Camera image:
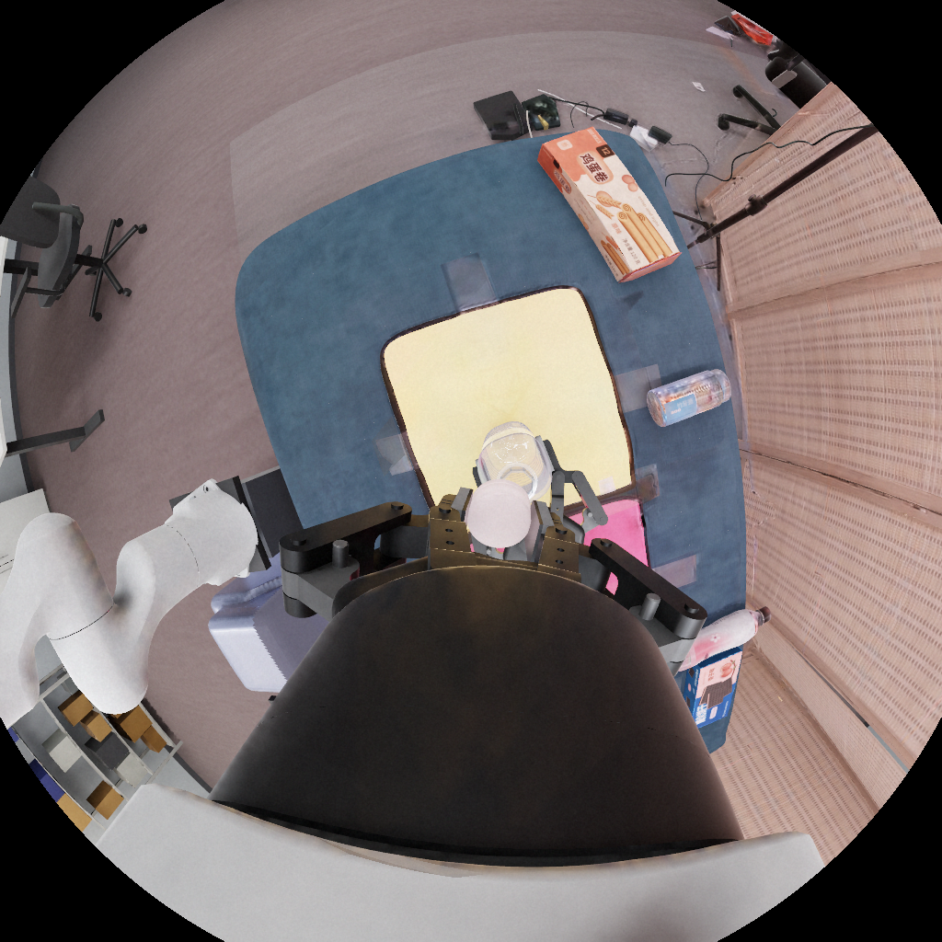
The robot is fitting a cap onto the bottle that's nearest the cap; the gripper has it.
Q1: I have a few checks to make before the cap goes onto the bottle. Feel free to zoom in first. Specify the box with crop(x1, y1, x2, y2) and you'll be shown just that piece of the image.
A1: crop(430, 410, 590, 570)
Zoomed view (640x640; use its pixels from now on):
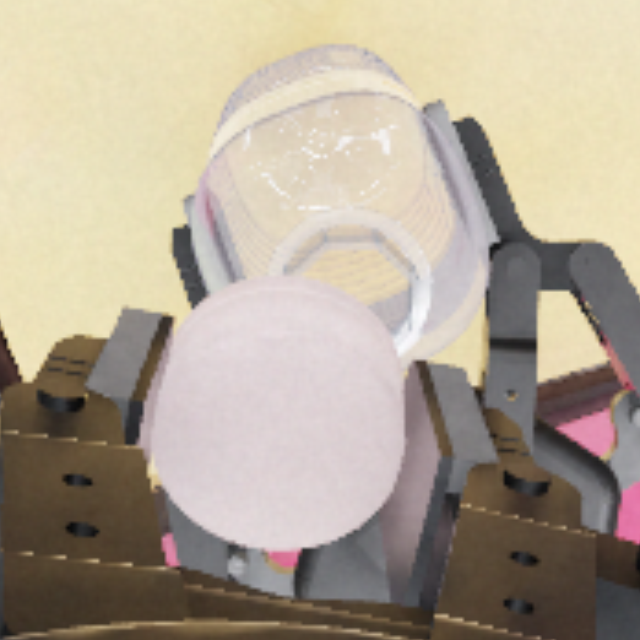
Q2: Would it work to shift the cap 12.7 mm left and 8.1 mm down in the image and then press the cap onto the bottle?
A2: Not yet. That move goes the wrong way. Swing the cap's rear end 2 degrees right and 10 degrees up in the image, pivoting on its leading end. Move the cap 12.7 mm right and 8.1 mm down in the image. Then guide it straight on.
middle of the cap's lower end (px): (283, 384)
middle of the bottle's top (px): (352, 310)
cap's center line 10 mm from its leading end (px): (279, 421)
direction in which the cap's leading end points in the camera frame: [0.12, -0.38, 0.92]
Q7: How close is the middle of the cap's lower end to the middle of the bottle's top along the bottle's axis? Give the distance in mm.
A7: Hard to tell from this far: roughly 62 to 90 mm. A closer look would help.
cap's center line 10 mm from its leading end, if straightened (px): (283, 408)
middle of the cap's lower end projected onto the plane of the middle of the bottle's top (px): (282, 265)
